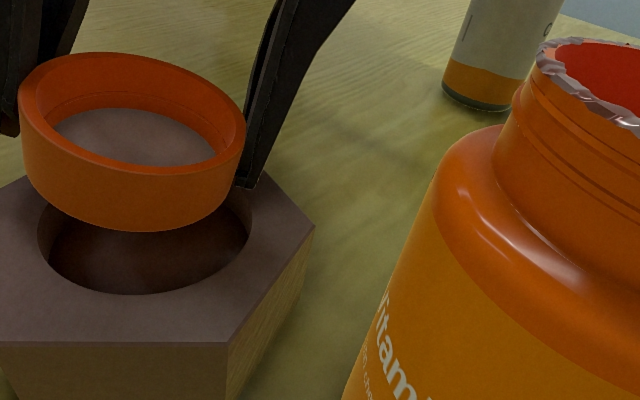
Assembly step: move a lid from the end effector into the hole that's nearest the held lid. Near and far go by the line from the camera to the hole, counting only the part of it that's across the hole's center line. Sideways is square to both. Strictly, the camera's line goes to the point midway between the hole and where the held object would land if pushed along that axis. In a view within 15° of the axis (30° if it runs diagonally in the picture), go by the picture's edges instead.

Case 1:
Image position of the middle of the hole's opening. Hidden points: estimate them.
[152, 215]
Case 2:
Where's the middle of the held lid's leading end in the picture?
[137, 164]
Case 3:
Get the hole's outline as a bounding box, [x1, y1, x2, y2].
[37, 158, 252, 295]
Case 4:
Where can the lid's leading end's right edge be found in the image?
[228, 170]
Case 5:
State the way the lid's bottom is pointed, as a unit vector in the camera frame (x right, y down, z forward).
[-0.37, 0.71, 0.60]
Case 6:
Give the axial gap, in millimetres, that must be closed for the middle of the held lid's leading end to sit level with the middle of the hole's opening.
6.8 mm
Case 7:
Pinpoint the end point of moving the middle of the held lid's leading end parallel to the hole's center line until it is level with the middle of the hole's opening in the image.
[139, 184]
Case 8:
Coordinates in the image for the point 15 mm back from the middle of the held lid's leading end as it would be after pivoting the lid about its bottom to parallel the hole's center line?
[131, 114]
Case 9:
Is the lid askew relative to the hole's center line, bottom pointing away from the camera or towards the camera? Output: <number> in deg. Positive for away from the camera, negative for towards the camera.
5
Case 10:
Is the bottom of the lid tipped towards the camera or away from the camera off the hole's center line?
away
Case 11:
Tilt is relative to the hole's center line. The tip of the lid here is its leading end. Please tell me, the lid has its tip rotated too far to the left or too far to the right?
Too far to the left.
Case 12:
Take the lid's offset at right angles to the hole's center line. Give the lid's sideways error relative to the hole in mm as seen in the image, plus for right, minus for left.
-2.3 mm
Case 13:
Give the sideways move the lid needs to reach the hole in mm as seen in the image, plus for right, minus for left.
+2.3 mm
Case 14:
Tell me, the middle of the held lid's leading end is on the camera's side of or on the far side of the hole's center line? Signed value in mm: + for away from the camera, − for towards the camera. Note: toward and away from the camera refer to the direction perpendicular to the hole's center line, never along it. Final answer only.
13.2
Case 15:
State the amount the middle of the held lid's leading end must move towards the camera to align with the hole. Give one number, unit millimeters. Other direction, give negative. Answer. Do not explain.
13.2
